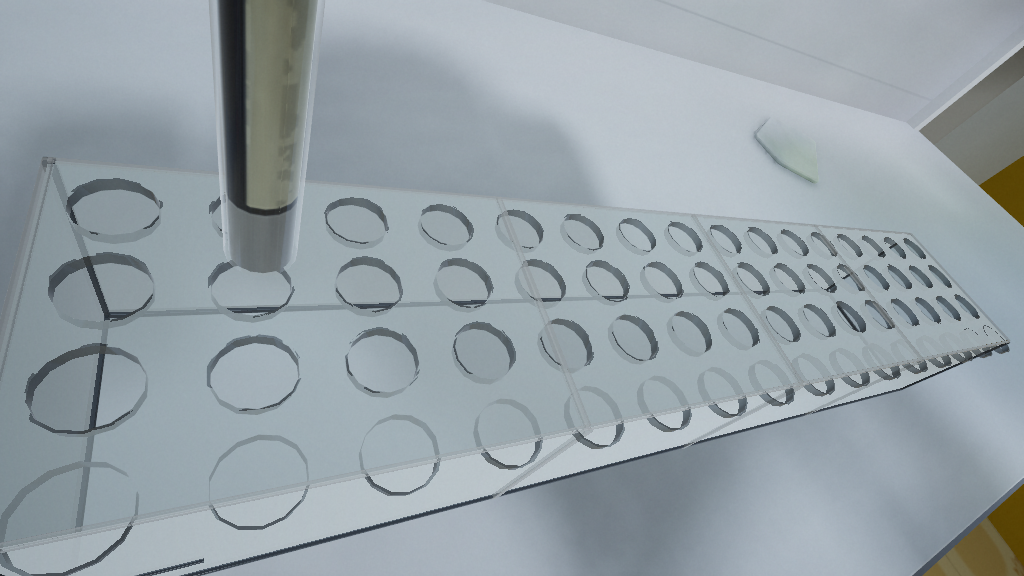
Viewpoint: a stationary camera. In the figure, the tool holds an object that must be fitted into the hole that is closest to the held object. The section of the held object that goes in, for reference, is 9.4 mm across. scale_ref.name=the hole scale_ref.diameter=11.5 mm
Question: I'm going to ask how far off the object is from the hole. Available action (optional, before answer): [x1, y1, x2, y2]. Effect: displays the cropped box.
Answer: [50, 20, 470, 440]
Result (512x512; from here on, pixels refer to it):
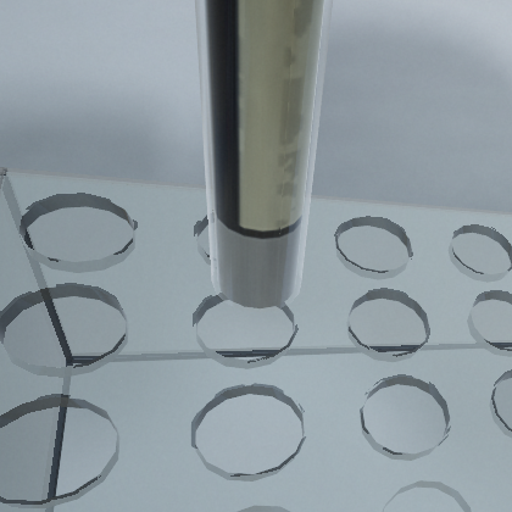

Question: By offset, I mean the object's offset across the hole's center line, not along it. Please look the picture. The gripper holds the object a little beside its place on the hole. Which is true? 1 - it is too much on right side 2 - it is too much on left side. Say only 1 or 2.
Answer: 1

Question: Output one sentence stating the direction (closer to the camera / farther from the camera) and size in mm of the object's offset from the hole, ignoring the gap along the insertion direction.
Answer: The object is 1.2 mm closer to the camera.

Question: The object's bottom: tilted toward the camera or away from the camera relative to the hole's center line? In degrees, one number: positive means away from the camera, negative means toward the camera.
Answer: -1
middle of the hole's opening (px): (246, 323)
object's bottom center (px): (258, 280)
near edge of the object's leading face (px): (257, 312)
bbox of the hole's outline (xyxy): [196, 288, 294, 360]
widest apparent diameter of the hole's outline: 99 px
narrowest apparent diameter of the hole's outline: 71 px
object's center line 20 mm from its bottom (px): (261, 148)
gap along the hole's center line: 10.6 mm
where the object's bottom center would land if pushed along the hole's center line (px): (256, 330)
